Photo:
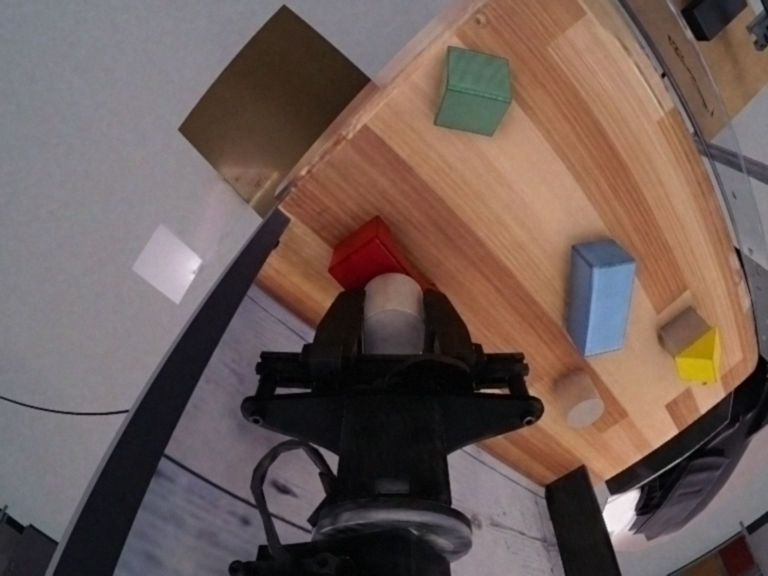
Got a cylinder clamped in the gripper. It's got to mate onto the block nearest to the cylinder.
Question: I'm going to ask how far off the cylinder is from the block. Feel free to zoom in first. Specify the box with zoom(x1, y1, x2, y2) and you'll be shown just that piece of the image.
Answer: zoom(280, 180, 480, 380)
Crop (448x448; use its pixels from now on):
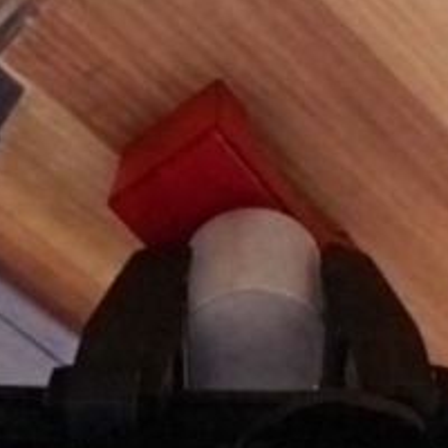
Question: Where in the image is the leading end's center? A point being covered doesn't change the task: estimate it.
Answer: [252, 267]
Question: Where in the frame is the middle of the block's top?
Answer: [249, 268]
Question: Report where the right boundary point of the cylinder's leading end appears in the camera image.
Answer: [321, 266]
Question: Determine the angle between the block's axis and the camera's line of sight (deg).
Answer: 32°
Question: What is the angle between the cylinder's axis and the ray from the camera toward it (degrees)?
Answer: 32°
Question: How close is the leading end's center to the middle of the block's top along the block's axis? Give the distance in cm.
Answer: 0.32 cm
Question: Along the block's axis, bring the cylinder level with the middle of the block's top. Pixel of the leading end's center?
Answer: [252, 259]
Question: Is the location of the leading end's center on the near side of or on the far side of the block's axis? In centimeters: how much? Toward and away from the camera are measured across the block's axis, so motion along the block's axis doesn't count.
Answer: near side, 0.23 cm
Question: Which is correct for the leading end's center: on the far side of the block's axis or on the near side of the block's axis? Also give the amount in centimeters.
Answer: near side, 0.23 cm
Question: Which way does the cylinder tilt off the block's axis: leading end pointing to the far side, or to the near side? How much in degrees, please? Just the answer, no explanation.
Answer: near side, 1°
